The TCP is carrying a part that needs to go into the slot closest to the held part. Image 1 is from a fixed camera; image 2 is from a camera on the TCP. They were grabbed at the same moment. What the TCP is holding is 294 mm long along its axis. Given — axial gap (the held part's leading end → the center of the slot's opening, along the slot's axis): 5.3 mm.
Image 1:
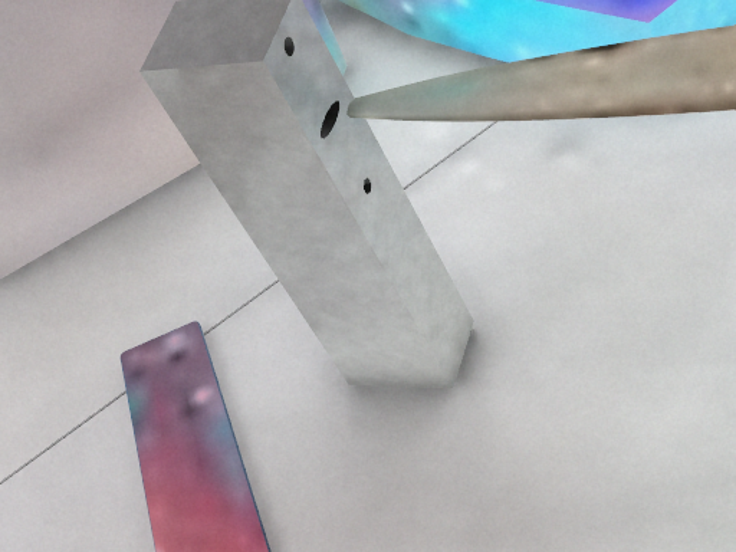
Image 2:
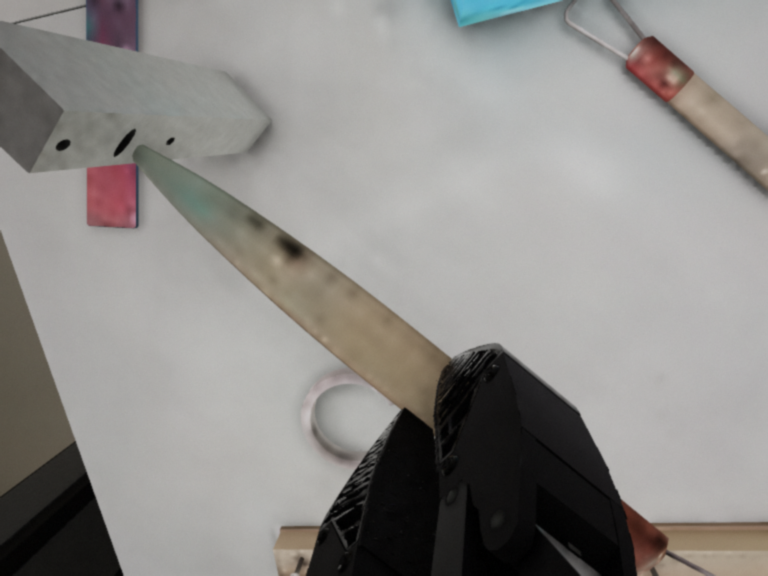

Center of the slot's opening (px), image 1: [330, 119]
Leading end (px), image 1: [349, 108]
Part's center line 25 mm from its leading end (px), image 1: [447, 97]
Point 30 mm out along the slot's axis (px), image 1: [443, 112]
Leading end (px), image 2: [135, 150]
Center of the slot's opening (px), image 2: [124, 142]
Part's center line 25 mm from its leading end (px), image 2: [195, 199]
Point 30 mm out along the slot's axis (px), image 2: [189, 206]
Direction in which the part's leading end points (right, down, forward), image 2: [-0.77, -0.63, -0.10]
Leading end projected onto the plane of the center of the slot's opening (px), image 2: [123, 139]
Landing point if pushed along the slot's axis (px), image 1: [329, 109]
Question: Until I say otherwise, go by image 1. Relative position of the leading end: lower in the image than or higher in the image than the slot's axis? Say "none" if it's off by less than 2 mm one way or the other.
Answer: Higher
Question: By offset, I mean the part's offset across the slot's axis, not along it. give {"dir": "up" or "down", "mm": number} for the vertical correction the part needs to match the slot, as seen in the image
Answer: {"dir": "down", "mm": 2.4}
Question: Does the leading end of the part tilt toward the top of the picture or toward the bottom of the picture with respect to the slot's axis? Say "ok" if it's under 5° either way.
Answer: ok
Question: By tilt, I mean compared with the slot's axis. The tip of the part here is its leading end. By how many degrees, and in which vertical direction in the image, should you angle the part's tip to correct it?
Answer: 2° up
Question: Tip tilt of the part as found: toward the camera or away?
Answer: As found, the tip is tilted 6° toward the camera.
